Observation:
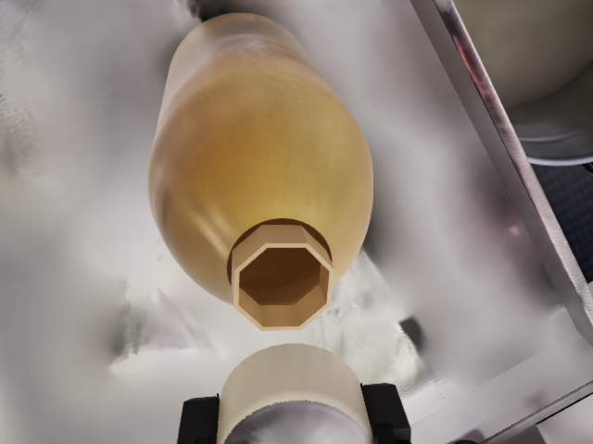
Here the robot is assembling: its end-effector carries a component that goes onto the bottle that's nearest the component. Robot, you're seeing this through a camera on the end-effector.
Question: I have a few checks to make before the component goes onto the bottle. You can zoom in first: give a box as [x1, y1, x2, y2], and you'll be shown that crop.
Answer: [170, 134, 480, 444]
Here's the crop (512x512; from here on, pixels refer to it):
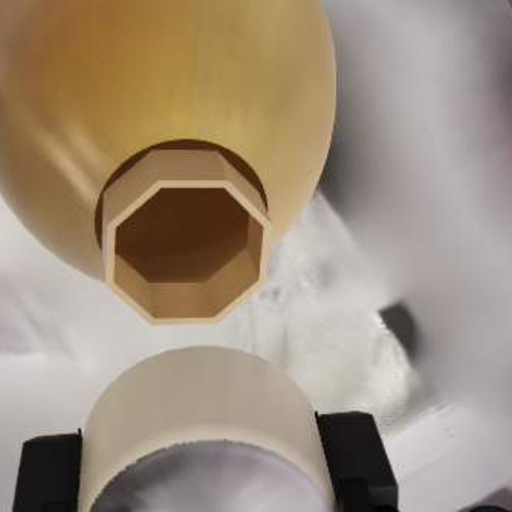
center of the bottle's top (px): (188, 254)
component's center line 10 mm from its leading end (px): (204, 485)
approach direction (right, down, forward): [-0.14, -0.40, 0.91]
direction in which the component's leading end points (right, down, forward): [-0.05, -0.34, 0.94]
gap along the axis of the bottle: 34 mm
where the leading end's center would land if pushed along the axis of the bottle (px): (176, 326)
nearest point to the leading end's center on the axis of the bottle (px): (216, 364)

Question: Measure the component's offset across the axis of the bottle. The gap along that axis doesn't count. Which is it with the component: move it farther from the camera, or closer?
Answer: Move it closer to the camera, 14 mm.

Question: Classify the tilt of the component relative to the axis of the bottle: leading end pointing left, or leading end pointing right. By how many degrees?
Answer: 4 degrees right

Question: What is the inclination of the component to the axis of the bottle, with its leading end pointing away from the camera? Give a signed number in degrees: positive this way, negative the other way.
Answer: 5

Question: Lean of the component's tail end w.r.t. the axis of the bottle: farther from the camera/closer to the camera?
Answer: closer
